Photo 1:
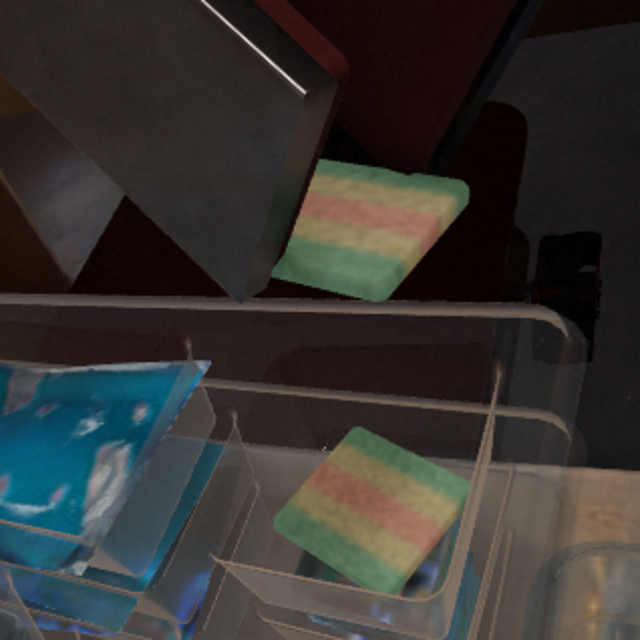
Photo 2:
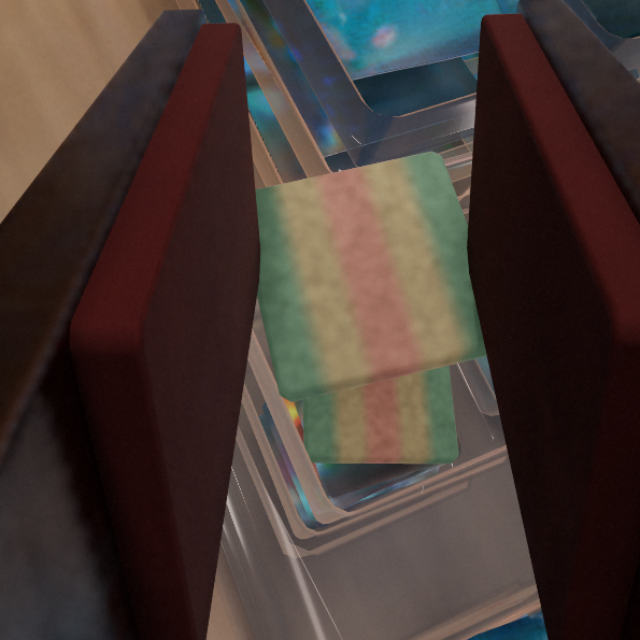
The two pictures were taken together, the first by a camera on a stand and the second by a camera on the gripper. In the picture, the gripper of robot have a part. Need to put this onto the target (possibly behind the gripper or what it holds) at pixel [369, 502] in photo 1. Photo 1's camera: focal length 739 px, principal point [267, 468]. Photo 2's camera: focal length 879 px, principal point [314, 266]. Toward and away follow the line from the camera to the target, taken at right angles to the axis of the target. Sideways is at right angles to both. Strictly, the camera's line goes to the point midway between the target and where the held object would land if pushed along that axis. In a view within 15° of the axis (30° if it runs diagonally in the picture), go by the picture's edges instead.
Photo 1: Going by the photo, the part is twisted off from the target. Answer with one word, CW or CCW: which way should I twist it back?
CW
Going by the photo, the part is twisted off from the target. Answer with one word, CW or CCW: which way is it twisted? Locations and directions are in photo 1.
CCW
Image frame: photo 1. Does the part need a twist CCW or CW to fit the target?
It needs an 11° twist CW.
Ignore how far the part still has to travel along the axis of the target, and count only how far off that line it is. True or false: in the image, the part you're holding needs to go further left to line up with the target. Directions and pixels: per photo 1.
True
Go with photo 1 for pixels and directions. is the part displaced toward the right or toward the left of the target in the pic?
toward the right
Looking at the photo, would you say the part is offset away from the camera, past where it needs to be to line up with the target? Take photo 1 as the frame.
Yes
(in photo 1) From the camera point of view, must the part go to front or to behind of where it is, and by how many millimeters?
To front, 9.2 mm
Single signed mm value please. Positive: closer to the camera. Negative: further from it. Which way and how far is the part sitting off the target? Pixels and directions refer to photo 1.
-9.2
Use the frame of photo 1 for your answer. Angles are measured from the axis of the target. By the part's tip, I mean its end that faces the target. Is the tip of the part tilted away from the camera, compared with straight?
No
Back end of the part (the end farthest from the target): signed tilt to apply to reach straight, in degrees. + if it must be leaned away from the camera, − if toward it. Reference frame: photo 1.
-6°
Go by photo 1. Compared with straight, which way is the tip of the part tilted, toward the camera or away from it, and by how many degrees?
Toward the camera, 6°
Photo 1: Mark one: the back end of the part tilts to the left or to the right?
right
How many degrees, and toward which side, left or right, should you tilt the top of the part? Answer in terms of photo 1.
10 degrees, left
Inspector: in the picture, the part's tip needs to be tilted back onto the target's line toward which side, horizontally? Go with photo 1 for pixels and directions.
Right
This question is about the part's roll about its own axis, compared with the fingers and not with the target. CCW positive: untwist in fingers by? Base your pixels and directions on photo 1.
-13°
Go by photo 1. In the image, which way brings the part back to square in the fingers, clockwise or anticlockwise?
clockwise
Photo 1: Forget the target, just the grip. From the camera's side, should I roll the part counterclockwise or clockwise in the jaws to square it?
clockwise
